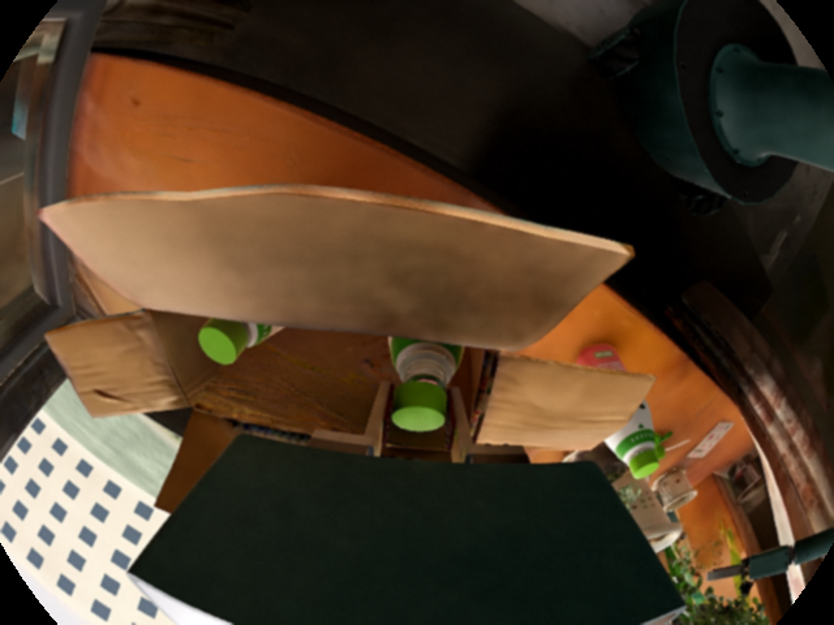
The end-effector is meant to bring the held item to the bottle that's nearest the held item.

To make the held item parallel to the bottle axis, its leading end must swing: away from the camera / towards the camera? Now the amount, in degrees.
Away, 11 deg

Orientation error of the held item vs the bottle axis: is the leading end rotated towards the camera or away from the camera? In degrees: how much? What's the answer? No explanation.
Towards, 11 deg

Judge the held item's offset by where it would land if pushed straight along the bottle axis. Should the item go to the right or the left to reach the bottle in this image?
The right

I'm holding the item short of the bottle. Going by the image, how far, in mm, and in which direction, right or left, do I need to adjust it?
2.7 mm, right

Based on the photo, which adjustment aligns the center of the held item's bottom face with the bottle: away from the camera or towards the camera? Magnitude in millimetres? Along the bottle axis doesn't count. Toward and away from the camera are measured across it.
Towards, 0.3 mm
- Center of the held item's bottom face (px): [419, 396]
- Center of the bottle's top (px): [424, 389]
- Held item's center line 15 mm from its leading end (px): [418, 418]
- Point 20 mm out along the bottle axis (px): [423, 414]
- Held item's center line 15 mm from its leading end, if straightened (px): [418, 415]
